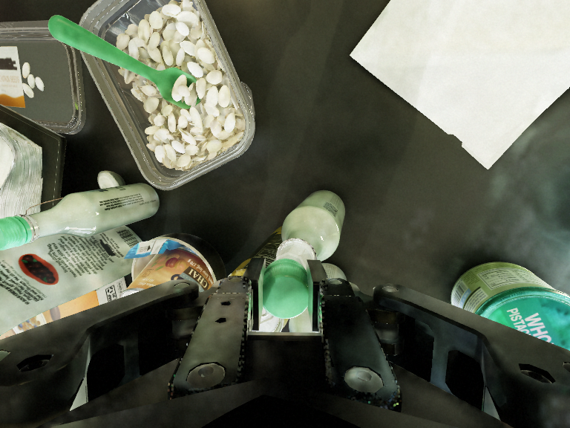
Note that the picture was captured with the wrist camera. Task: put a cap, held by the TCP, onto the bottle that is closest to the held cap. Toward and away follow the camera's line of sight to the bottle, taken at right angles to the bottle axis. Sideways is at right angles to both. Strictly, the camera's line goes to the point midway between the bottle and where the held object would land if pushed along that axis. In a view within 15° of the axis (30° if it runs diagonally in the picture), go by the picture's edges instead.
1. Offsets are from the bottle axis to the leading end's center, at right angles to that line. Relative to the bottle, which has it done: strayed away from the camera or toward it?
away
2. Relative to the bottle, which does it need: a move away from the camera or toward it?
toward
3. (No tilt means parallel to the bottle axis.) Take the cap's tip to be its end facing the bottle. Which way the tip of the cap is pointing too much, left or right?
It points too much to the left.
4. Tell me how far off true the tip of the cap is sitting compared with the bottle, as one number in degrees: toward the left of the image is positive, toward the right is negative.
13°
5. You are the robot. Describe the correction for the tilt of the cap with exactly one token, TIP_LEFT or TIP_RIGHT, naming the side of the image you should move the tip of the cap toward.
TIP_RIGHT
